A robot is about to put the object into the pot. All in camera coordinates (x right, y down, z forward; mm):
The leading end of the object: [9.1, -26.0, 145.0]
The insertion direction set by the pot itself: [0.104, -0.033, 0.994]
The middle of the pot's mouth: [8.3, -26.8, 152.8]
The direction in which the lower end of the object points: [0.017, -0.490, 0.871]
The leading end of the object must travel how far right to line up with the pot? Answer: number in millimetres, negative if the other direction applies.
-1.6
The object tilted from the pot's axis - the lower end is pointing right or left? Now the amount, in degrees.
4° left
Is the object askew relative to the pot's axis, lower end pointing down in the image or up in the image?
up
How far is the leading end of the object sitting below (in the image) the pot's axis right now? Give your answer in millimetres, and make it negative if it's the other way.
+0.5
